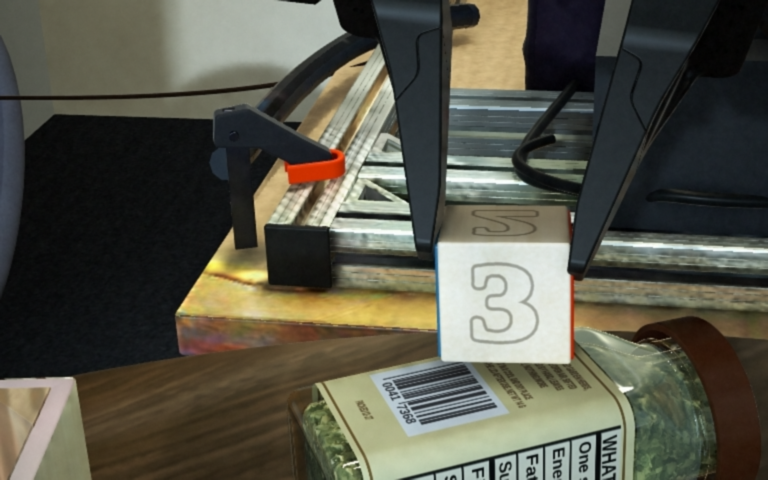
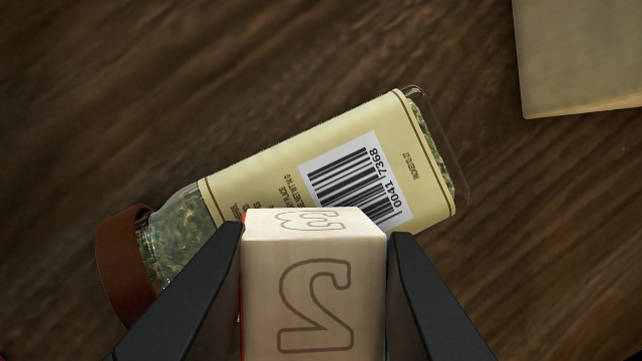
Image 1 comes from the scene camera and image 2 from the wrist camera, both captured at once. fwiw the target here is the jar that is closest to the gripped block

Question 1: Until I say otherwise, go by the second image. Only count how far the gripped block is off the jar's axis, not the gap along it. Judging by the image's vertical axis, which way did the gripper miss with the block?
Down
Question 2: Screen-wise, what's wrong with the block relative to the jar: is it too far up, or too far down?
It's too far down on the screen.
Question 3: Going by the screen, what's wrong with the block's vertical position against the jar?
It's low
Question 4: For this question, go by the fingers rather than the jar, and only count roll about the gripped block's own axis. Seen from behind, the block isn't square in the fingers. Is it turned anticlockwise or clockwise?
anticlockwise
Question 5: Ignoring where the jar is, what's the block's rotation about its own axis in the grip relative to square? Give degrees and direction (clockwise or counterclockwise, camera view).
4° counterclockwise
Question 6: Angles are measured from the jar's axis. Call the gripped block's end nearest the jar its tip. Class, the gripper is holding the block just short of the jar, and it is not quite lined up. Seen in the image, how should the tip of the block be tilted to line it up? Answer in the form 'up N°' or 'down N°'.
down 7°
